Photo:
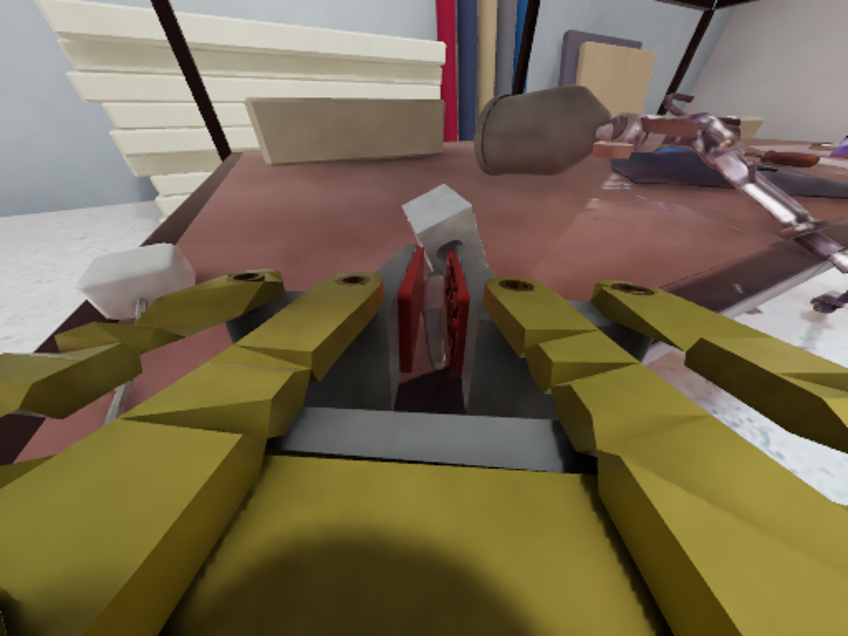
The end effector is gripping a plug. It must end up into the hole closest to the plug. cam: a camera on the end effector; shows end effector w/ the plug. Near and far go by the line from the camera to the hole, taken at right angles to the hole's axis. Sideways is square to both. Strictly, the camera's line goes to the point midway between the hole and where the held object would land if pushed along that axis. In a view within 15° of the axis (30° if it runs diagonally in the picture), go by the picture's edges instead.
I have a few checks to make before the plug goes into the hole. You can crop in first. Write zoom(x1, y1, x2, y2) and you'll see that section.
zoom(360, 190, 530, 360)
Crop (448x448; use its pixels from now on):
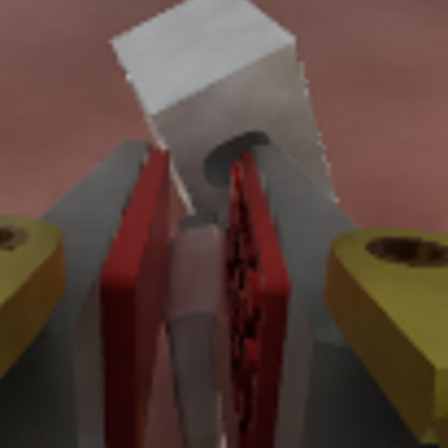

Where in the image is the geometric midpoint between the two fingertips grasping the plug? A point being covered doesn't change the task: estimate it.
(198, 221)

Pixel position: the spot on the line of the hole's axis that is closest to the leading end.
(242, 167)

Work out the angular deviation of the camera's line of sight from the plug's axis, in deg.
36.7°

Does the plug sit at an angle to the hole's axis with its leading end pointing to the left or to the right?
Right

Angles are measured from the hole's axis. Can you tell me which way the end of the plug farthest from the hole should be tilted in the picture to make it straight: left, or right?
Right

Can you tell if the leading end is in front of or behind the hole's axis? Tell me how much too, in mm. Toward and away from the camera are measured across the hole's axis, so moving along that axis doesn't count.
Behind, 3.3 mm

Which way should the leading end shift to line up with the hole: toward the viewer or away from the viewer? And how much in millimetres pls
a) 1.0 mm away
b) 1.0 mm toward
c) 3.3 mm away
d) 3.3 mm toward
d

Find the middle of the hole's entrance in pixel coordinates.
(237, 160)

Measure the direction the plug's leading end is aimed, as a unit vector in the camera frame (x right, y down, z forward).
[0.04, -0.73, 0.68]

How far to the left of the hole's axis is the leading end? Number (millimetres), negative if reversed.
10.9

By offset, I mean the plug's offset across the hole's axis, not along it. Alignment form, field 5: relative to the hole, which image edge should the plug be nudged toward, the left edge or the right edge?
Right edge

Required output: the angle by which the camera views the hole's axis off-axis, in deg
31.2°

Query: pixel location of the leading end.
(198, 215)

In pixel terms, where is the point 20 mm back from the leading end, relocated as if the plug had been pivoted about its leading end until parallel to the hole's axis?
(231, 278)

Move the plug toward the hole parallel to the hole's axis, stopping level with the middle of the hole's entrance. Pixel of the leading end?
(194, 208)

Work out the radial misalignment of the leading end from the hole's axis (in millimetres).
11.4 mm
